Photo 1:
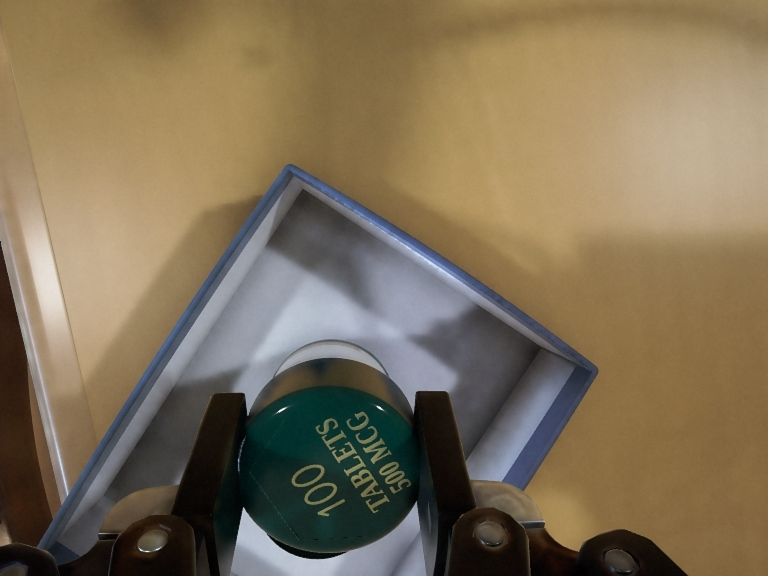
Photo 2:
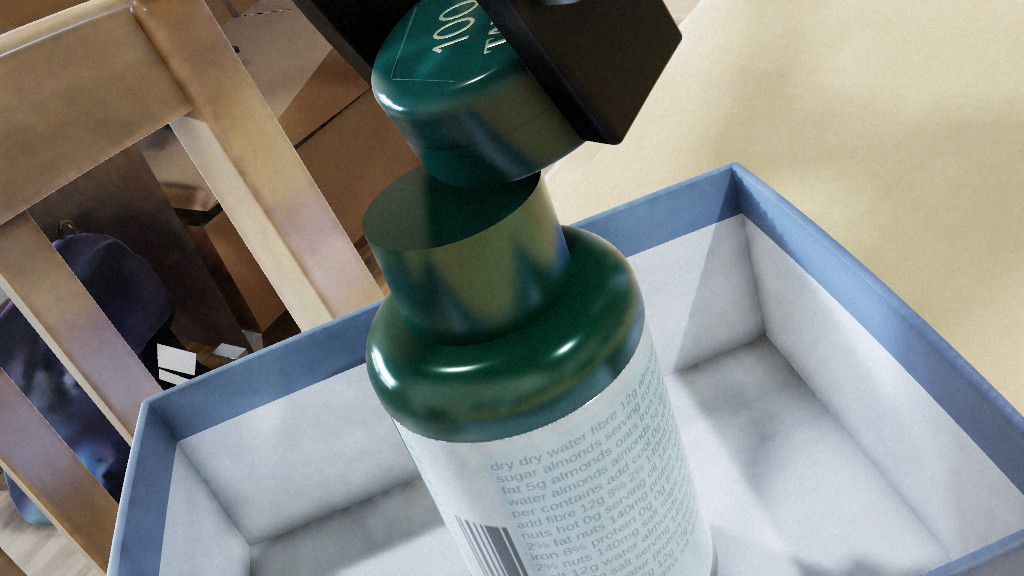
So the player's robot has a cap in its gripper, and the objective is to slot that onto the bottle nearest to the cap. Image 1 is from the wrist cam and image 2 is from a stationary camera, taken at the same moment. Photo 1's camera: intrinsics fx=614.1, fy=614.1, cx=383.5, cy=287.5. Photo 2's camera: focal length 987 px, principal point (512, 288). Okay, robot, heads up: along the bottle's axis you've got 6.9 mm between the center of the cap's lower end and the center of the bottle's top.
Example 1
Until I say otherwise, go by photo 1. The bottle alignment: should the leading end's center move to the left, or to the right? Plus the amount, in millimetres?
left, 1.3 mm

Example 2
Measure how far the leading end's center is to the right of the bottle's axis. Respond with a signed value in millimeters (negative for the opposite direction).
+1.3

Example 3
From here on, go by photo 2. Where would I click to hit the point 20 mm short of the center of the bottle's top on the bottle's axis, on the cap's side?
(407, 85)

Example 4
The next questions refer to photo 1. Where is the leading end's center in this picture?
(331, 433)

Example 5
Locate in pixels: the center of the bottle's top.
(318, 498)

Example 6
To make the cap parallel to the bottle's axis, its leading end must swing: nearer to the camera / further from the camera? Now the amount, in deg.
further, 13°

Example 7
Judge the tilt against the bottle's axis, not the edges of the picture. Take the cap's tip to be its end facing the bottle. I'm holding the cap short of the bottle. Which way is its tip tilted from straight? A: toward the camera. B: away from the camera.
A

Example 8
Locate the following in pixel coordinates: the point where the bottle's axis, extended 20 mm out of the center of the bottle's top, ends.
(313, 535)

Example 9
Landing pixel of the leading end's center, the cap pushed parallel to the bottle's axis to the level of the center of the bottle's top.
(332, 425)

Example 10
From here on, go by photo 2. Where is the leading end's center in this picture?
(525, 104)

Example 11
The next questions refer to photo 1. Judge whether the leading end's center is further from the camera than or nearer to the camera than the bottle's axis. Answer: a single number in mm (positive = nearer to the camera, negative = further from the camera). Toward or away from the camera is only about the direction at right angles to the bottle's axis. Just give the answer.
+18.6

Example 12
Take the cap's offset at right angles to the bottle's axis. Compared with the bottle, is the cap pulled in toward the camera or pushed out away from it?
Pulled in

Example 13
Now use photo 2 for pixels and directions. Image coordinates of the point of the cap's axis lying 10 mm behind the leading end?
(498, 57)

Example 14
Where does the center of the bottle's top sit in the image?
(450, 194)

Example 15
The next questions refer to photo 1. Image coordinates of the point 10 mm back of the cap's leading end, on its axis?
(330, 457)

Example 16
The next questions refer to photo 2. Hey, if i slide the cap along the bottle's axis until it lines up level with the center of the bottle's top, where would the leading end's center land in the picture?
(537, 140)
